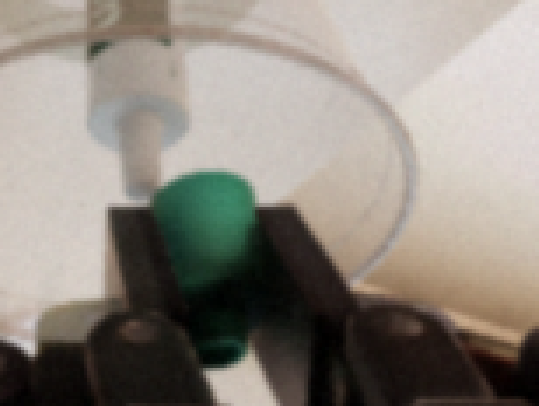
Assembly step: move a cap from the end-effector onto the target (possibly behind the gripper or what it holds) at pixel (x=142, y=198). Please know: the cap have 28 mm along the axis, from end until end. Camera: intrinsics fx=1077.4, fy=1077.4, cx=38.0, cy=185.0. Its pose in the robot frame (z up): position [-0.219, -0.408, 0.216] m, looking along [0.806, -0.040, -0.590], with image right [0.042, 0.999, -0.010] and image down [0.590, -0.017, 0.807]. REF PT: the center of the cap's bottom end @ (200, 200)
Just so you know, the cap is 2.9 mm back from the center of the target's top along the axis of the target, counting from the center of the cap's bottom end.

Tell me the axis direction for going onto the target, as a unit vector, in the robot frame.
[0.00, 0.00, -1.00]
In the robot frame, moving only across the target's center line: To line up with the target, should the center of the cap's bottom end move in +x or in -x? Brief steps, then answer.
Move right ≈ -9.2 mm, along [-0.10, 0.99, 0.00]
Move away from the camera ≈ 2.3 mm, along [0.99, 0.10, 0.00]
x: -9.2 × -0.1 + 2.3 × 0.99 = 3.2 mm
=> +x
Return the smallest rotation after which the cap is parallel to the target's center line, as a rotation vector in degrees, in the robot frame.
[0, 0, 0]
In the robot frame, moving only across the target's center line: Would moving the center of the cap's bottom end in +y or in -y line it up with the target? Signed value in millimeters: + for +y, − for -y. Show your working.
Move right ≈ -9.2 mm, along [-0.10, 0.99, 0.00]
Move away from the camera ≈ 2.3 mm, along [0.99, 0.10, 0.00]
y: -9.2 × 0.99 + 2.3 × 0.1 = -8.9 mm
=> -8.9
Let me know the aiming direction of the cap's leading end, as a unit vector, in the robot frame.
[0.00, 0.00, -1.00]
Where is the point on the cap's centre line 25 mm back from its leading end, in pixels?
(213, 339)
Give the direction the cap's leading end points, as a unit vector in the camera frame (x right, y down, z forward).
[0.01, -0.81, 0.59]
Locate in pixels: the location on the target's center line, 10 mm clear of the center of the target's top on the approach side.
(145, 249)
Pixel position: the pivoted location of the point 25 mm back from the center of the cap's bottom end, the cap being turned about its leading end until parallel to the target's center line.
(213, 339)
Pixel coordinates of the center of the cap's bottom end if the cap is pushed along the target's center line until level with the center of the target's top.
(198, 186)
